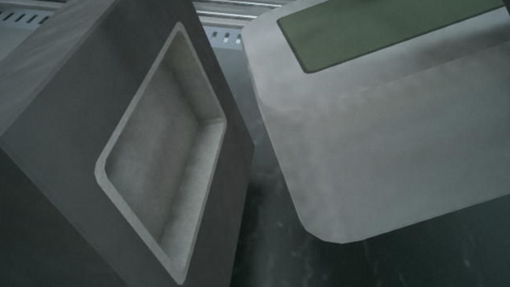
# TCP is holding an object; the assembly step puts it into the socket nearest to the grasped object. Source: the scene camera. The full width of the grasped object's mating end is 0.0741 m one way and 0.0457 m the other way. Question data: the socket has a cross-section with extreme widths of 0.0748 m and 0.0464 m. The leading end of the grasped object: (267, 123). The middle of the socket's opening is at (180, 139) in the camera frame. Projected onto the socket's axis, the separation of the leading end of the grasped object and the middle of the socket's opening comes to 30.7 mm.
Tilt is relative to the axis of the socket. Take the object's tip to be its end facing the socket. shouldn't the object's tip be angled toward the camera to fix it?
no
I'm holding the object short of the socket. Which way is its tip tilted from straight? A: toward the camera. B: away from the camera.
A
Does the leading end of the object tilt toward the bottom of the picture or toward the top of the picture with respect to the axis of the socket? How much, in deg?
down, 8°
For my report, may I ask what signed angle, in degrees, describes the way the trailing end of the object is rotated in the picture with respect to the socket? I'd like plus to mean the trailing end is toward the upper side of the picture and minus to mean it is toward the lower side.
+8°
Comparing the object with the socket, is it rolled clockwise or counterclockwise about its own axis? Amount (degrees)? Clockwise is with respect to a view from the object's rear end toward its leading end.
clockwise, 4°
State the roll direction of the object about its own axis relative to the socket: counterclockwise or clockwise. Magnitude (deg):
clockwise, 4°
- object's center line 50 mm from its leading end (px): (422, 70)
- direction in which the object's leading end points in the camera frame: [-0.94, 0.32, 0.08]
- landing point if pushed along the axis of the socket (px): (181, 139)
